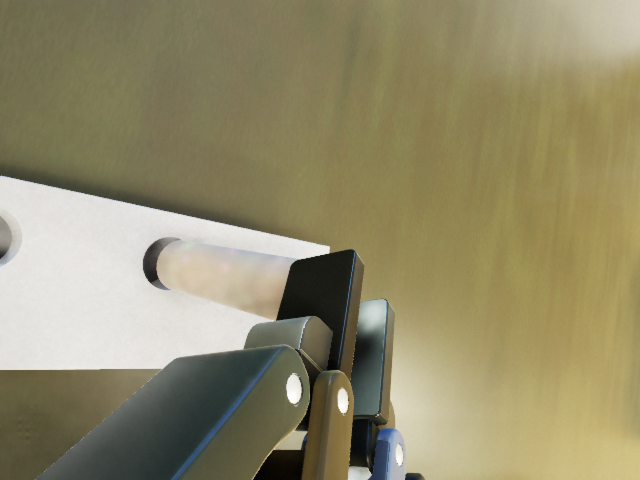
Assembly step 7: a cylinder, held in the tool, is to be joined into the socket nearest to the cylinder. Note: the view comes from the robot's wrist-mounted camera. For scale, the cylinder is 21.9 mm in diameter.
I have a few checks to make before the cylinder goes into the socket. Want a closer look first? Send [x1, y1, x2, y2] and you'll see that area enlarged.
[140, 170, 360, 390]
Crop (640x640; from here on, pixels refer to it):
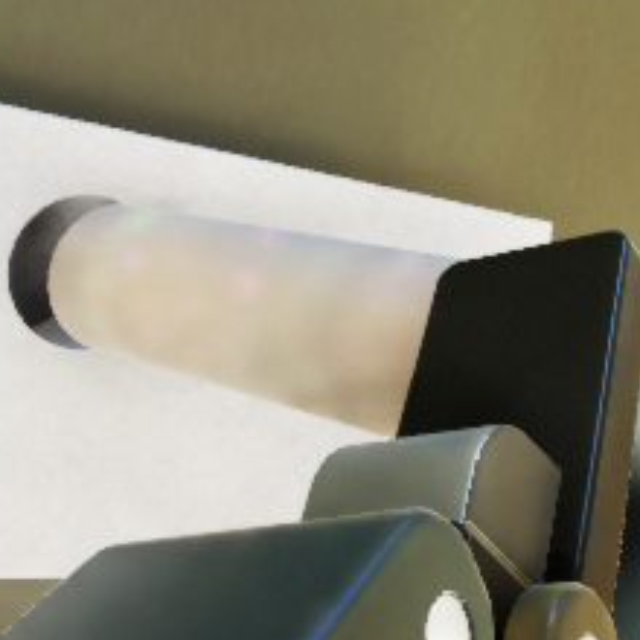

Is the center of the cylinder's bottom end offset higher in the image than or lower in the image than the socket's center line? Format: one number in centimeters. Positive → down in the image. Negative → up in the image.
0.03

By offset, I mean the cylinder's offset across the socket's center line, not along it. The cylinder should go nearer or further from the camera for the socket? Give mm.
Nearer, 3.3 mm.

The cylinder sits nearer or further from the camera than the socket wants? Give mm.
Further, 3.3 mm.

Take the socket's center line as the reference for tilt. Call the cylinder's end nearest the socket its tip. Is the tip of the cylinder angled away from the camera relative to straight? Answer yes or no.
no

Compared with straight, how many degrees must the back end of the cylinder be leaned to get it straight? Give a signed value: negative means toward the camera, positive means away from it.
-10°

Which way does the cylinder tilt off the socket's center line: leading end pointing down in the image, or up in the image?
Up

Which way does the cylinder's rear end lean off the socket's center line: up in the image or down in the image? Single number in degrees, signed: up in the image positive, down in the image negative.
-4

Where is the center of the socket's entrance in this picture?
x=87, y=272

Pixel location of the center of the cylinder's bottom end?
x=115, y=277

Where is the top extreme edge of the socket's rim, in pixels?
x=97, y=194

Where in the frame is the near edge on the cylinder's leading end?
x=48, y=270

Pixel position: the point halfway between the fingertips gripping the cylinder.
x=597, y=338

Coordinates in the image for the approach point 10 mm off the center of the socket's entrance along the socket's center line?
x=113, y=274

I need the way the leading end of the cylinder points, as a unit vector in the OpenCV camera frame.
[-0.75, -0.09, 0.66]

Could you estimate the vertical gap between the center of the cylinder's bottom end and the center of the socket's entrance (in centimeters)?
0.30

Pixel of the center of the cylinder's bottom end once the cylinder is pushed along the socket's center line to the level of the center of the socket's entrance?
x=107, y=276

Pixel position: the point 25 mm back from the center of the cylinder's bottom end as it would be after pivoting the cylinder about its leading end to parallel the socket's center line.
x=190, y=285

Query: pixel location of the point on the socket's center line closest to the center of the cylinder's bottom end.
x=94, y=272
